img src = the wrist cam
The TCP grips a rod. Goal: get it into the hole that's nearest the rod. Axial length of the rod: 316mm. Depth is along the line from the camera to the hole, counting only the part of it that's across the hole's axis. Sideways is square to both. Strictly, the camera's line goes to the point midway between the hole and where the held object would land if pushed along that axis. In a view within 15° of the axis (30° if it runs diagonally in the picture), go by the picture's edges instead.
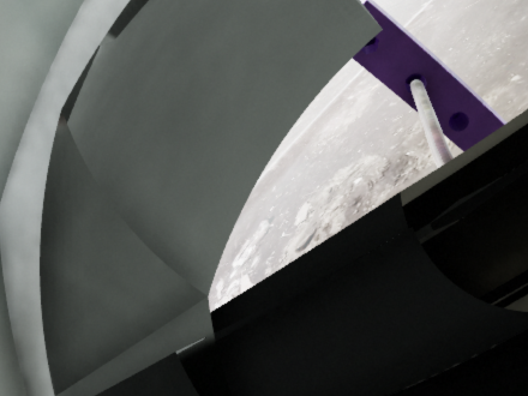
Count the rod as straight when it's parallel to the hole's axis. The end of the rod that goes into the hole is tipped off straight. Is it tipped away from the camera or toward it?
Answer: toward
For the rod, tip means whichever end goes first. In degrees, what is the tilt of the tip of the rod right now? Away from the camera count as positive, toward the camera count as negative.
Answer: -4°
